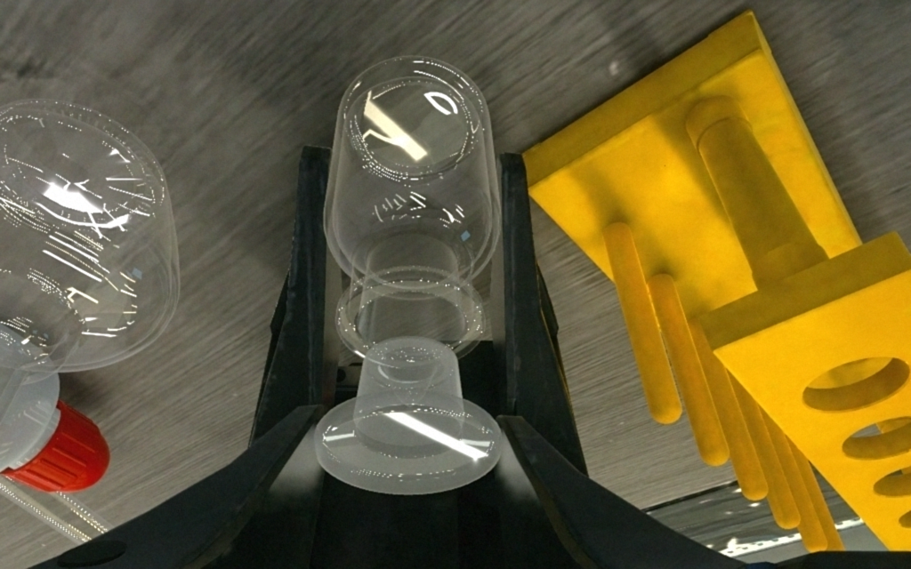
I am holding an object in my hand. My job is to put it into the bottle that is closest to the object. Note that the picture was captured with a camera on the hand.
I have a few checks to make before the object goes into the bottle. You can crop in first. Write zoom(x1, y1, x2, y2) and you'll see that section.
zoom(270, 220, 540, 490)
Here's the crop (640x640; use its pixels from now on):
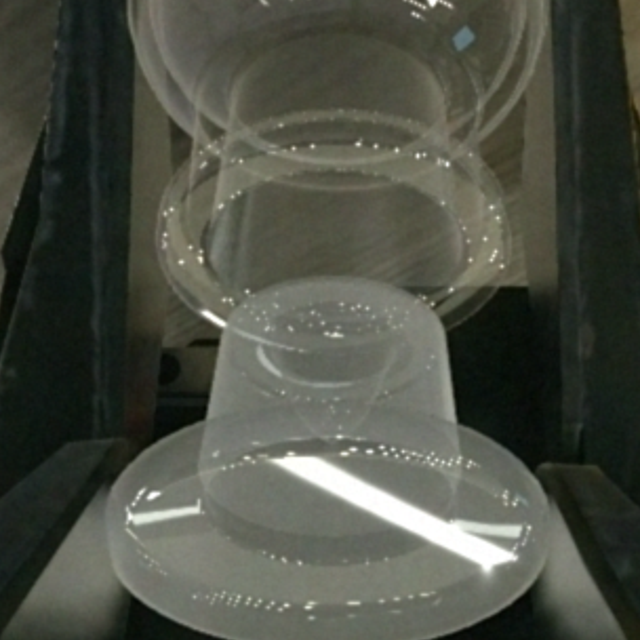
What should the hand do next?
Move the object 8 mm towards the camera. Then push it straight in.
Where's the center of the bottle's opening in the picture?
(334, 258)
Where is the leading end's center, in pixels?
(334, 343)
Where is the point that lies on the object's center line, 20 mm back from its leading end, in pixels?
(329, 533)
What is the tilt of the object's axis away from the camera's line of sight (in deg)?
55.1°
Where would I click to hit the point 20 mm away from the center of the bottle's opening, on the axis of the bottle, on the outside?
(332, 445)
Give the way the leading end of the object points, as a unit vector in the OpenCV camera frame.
[-0.02, -0.74, 0.67]
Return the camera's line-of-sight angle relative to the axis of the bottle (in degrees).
52.1°
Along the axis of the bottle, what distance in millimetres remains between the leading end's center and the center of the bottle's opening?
4 mm
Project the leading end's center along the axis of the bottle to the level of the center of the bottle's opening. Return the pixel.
(334, 311)
